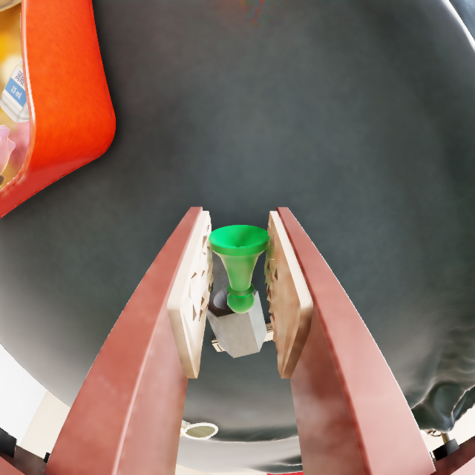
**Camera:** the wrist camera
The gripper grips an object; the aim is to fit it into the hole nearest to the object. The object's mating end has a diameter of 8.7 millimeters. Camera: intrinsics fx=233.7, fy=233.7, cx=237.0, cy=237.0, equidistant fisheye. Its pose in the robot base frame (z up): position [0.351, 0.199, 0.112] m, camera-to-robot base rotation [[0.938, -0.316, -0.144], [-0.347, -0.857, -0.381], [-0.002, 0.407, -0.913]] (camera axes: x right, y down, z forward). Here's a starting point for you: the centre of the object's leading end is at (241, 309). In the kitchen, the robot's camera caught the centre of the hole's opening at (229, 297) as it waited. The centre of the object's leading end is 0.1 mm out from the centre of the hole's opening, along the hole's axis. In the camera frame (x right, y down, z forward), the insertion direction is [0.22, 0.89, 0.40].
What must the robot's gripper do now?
Tilt the object's rear end 11° left, pivoting on its leading end. Shift the object 3 mm left and 8 mm away from the camera. Then push it straight in.
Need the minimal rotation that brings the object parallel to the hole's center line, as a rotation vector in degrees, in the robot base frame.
[1, 0, 11]
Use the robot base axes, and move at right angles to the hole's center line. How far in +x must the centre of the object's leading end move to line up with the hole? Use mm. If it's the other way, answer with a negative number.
-4
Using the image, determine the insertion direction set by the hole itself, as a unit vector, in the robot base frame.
[-0.13, -0.99, 0.00]
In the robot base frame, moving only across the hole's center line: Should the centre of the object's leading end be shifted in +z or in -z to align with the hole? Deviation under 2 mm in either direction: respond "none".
-z
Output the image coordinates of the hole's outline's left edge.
(213, 302)
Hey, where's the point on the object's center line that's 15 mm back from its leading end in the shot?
(239, 270)
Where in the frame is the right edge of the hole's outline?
(246, 292)
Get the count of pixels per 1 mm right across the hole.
2.8
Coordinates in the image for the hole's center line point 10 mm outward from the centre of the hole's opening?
(222, 275)
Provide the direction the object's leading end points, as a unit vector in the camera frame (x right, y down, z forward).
[0.03, 0.92, 0.39]
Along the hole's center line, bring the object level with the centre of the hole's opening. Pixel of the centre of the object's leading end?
(241, 309)
